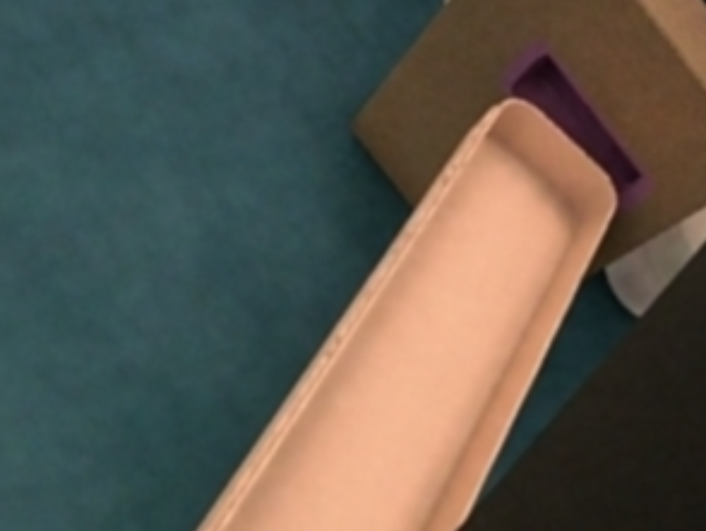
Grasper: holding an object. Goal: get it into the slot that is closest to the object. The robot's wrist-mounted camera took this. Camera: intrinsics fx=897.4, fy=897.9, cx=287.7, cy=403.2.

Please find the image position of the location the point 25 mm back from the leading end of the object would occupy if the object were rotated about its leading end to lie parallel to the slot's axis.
(506,187)
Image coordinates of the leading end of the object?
(551,153)
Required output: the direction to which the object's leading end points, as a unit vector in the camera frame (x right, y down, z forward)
[0.48, -0.70, 0.53]
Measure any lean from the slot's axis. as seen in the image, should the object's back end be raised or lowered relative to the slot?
it should be raised.
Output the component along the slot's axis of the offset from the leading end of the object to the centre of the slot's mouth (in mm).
12
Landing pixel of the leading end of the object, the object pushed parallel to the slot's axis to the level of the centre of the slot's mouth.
(571,138)
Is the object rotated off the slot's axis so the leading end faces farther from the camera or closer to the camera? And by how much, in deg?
6 degrees farther
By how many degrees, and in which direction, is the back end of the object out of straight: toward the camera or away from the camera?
6°, toward the camera
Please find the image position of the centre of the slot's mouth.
(574,132)
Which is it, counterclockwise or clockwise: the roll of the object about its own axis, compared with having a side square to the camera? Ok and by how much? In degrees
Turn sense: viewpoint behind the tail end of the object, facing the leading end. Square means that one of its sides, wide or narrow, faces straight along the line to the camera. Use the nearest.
17 degrees clockwise
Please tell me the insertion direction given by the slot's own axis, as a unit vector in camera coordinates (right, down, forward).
[0.69, -0.55, 0.47]
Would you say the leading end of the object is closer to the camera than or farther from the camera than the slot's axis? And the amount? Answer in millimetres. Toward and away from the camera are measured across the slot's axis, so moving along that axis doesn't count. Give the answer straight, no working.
2 mm farther
